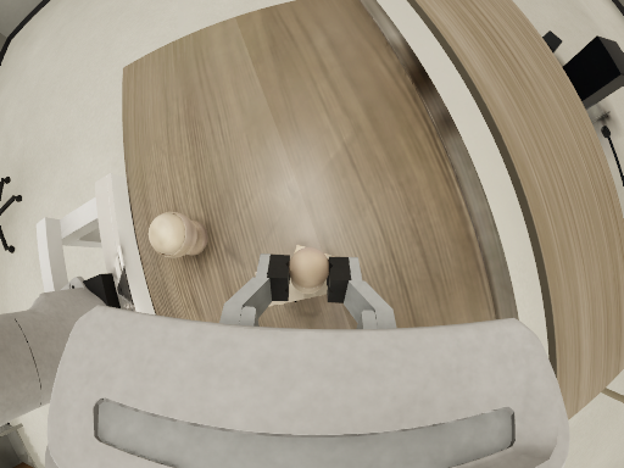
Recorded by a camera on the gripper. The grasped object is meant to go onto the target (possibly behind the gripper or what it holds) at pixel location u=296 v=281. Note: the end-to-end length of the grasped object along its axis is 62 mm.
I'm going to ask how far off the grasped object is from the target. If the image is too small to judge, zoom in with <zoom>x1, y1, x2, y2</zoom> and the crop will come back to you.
<zoom>240, 180, 430, 370</zoom>
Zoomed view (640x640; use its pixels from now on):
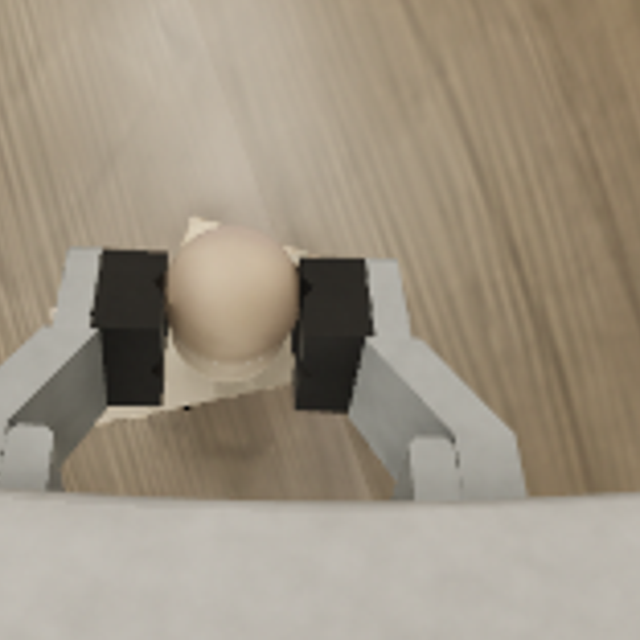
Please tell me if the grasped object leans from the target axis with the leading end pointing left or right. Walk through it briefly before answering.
Leading end at x=227, y=324
50 mm back along its center line: x=252, y=302
If it were straight, that would be at x=200, y=347
The difference has a component of 50.6 px right
At about 6.63 px/mm, that's 50.6 / 6.63 = 7.6 mm
Its tail end leans asin(7.6 / 50) = 9° that way, so its leading end points left
Final answer: left
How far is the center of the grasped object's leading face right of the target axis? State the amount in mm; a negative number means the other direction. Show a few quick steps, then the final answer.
Leading end at x=227, y=324, target at x=189, y=341
Gap along the axis ≈ 20.5 mm
Pushed straight on, it lands at x=234, y=317
Its miss has a component of 45.0 px right
Scale that way ≈ 4.41 px/mm
Offset = 45.0 / 4.41 = 10.2 mm
Final answer: 10.2
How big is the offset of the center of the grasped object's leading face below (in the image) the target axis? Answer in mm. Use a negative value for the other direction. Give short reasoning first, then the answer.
Leading end at x=227, y=324, target at x=189, y=341
Gap along the axis ≈ 20.5 mm
Pushed straight on, it lands at x=234, y=317
Its miss has a component of 24.3 px up in the image
Scale that way ≈ 4.4 px/mm
Offset = 24.3 / 4.4 = 5.5 mm
Final answer: -5.5
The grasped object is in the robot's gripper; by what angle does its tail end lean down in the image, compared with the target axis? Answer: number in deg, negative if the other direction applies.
-8
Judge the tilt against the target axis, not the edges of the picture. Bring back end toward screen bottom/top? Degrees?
Toward screen bottom, 8°
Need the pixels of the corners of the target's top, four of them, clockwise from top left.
x=48, y=308, x=306, y=249, x=335, y=373, x=77, y=428
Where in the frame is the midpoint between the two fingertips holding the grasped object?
x=231, y=276
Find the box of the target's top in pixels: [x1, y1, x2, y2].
[48, 249, 335, 428]
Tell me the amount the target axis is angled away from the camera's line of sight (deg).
9°
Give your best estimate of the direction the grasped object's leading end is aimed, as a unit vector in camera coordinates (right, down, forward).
[-0.09, 0.22, 0.97]
